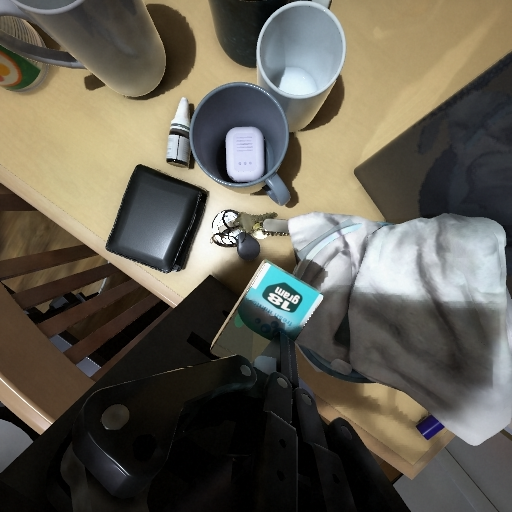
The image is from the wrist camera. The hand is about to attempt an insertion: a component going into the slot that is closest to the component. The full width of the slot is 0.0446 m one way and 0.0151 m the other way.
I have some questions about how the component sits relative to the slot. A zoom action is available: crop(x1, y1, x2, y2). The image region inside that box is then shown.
crop(160, 200, 380, 420)
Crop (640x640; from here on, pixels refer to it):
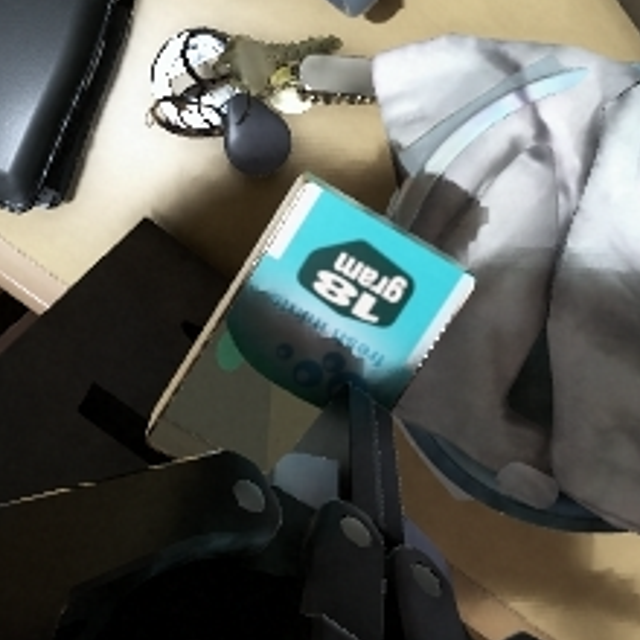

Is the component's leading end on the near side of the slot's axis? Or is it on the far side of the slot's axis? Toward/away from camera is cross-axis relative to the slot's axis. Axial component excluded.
near side

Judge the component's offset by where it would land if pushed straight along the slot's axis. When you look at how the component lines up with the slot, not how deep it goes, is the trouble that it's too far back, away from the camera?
No

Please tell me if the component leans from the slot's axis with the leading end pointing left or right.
right

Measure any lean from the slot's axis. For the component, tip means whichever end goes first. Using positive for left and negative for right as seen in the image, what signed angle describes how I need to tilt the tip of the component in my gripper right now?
7°
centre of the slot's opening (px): (158, 448)
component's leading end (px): (227, 472)
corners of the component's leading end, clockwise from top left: (152, 412), (306, 499), (308, 537), (139, 442)
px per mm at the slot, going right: 4.1
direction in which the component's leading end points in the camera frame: [-0.51, 0.85, 0.10]
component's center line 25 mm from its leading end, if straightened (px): (294, 391)
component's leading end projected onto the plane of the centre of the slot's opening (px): (200, 505)
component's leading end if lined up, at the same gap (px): (184, 417)
